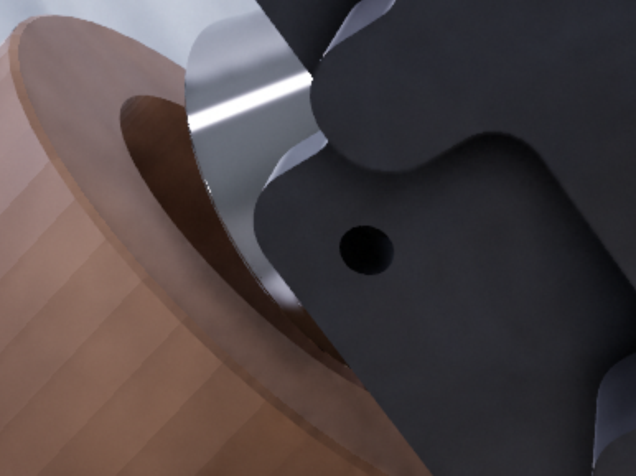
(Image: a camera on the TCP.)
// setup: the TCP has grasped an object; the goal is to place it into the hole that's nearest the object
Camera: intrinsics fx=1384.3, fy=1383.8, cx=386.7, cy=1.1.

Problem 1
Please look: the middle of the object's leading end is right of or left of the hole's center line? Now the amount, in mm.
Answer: left, 1 mm
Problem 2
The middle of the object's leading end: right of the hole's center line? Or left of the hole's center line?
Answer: left
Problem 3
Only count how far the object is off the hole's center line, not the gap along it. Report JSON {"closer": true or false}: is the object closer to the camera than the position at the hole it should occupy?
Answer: {"closer": true}
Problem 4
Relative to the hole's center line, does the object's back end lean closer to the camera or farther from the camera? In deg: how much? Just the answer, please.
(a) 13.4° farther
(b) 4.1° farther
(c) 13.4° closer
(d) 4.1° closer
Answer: c
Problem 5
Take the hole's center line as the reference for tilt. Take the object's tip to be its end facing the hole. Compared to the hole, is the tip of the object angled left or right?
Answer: Left.
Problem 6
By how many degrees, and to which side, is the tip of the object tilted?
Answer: 14.3° to the left
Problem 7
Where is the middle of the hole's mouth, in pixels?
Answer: x=283, y=242
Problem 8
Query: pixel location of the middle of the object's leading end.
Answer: x=316, y=193
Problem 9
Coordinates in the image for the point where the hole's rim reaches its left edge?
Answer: x=132, y=96
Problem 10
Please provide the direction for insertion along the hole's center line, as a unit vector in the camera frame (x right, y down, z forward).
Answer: [-0.68, 0.73, 0.10]
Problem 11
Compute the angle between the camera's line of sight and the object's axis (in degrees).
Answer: 64.1°
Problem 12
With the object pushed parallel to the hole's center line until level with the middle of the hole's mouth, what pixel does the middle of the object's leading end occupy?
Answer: x=266, y=246
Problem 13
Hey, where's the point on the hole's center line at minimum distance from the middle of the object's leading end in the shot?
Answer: x=332, y=191
